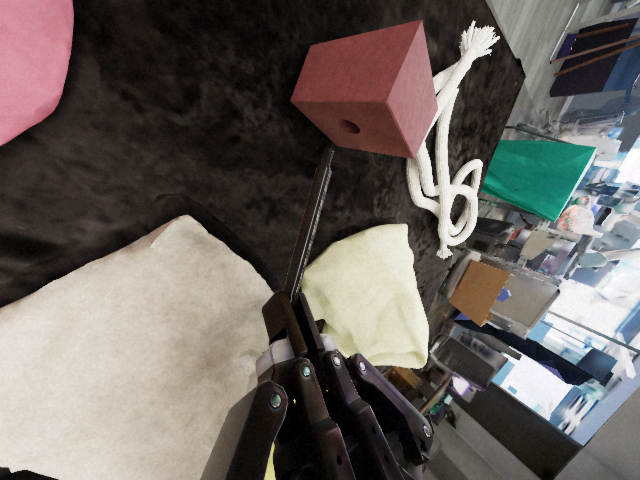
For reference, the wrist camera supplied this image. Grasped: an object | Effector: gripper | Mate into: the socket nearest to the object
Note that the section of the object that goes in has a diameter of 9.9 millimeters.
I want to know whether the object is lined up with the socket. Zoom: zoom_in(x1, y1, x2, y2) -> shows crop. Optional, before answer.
zoom_in(260, 90, 380, 210)
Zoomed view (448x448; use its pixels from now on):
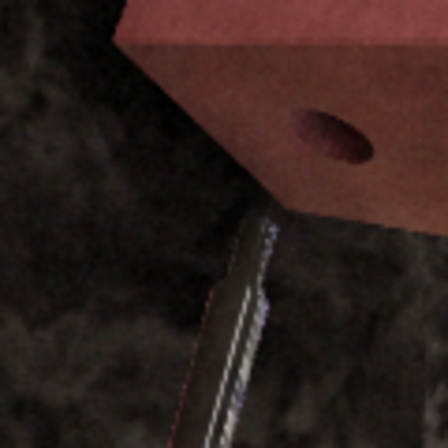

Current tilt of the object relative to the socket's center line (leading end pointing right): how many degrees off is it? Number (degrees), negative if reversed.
-7.0

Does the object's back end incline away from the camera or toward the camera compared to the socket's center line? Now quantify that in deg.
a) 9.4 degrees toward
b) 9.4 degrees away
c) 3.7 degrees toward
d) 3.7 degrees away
a

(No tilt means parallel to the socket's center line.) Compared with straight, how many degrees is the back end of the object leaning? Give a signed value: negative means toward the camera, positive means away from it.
-9.4°

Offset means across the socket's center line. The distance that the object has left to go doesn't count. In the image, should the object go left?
No
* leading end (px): [259, 224]
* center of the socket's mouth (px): [330, 137]
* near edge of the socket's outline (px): [339, 118]
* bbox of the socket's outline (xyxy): [286, 108, 374, 163]
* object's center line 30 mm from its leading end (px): [212, 396]
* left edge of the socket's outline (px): [287, 116]
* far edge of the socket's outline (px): [322, 153]
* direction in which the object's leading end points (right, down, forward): [0.26, -0.96, 0.01]
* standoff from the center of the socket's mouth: 17.2 mm
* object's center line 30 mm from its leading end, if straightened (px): [191, 392]
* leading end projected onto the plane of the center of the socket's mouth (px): [301, 122]
